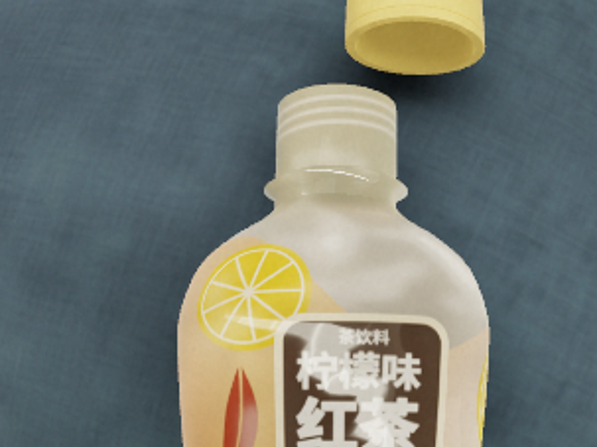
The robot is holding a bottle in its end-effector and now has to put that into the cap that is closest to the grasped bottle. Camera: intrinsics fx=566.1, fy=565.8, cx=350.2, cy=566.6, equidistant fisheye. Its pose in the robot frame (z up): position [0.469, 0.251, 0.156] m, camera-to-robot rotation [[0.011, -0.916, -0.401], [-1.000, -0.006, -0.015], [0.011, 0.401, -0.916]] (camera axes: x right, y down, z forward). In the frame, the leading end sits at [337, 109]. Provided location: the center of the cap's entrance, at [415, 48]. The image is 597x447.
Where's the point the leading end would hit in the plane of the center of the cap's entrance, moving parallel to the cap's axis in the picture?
[338, 49]
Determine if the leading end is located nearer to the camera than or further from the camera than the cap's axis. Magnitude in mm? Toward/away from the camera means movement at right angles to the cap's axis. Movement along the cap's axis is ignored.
Further, 1.1 mm
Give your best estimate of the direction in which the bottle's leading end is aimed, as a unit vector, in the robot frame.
[1.00, 0.00, -0.07]
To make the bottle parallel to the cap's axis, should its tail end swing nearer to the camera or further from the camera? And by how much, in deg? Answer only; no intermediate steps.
Further, 3.9 degrees
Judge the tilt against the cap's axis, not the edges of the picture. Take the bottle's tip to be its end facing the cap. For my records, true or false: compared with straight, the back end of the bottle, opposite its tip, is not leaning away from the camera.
True
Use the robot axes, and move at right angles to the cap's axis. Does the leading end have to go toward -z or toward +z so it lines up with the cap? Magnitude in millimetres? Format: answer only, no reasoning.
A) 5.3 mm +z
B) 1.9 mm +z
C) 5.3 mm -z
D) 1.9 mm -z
B
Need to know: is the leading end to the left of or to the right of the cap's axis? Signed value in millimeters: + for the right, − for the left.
-17.0
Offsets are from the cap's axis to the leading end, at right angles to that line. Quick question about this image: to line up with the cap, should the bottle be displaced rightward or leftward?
It should be displaced rightward.
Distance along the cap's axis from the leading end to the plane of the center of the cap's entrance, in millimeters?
16.8 mm
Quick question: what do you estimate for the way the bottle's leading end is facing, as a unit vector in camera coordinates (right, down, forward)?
[0.01, -0.94, -0.34]
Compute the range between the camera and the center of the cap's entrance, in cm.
14.4 cm
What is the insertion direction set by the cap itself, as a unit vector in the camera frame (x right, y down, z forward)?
[0.01, -0.92, -0.40]
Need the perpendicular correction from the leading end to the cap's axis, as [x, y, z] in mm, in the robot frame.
[0.0, -16.9, 1.9]
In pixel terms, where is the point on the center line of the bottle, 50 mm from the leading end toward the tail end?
[334, 319]
